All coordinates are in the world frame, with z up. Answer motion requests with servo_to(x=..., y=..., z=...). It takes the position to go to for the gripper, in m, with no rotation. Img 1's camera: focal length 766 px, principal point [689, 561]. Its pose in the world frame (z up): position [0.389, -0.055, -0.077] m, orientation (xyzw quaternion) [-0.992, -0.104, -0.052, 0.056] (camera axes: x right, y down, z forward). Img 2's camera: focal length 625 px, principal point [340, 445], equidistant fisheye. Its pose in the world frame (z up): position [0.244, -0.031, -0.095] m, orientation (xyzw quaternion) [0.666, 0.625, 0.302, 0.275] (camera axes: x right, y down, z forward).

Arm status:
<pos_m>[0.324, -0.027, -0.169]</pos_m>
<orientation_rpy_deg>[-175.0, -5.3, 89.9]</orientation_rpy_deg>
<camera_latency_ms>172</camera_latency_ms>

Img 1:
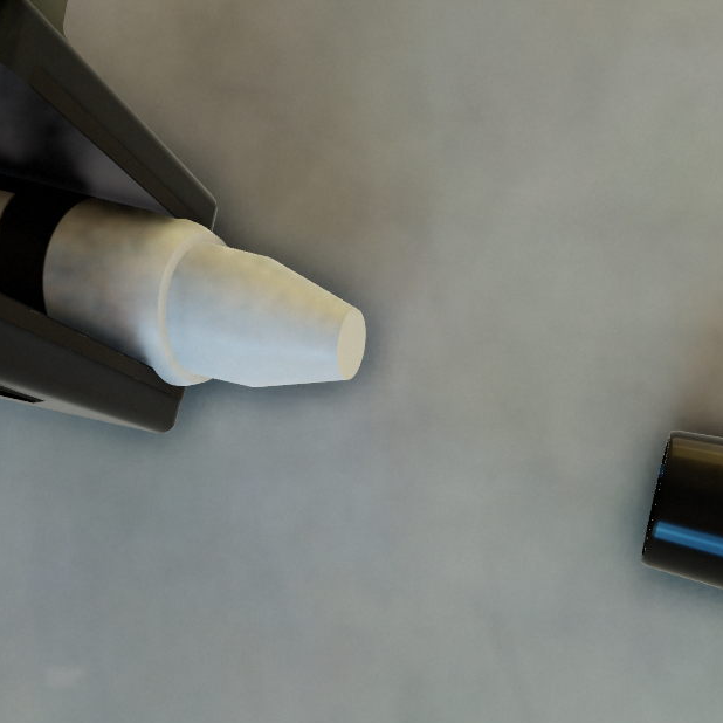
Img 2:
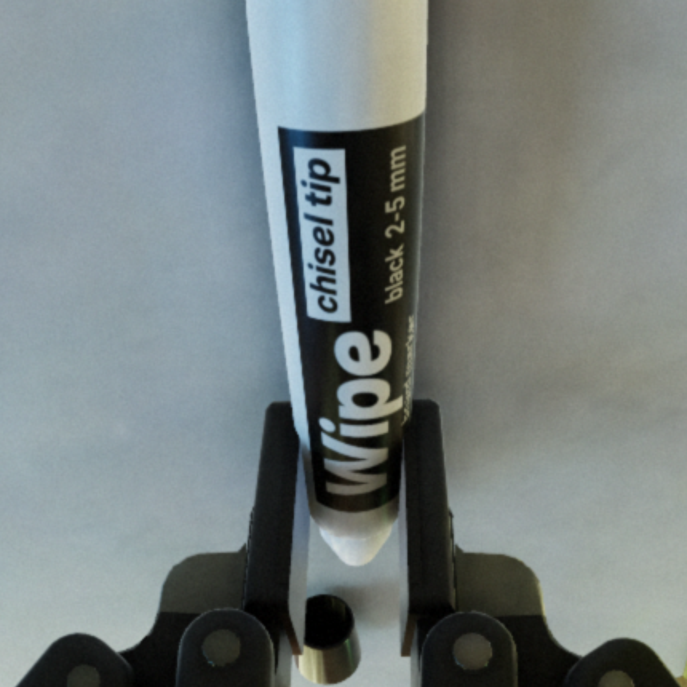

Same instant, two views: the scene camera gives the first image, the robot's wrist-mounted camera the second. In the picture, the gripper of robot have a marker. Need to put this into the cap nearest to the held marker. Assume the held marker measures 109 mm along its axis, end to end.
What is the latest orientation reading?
[-175.0, -5.3, 89.9]

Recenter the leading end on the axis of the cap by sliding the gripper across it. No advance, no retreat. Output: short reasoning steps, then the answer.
Now at [0.324, -0.027, -0.169]
Move by [0.000, -0.009, -0.002]
x: 0.324 + 0.000 = 0.324
y: -0.027 - 0.009 = -0.036
z: -0.169 - 0.002 = -0.171
Answer: servo_to(x=0.324, y=-0.036, z=-0.171)

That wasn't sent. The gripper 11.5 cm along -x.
servo_to(x=0.209, y=-0.027, z=-0.169)
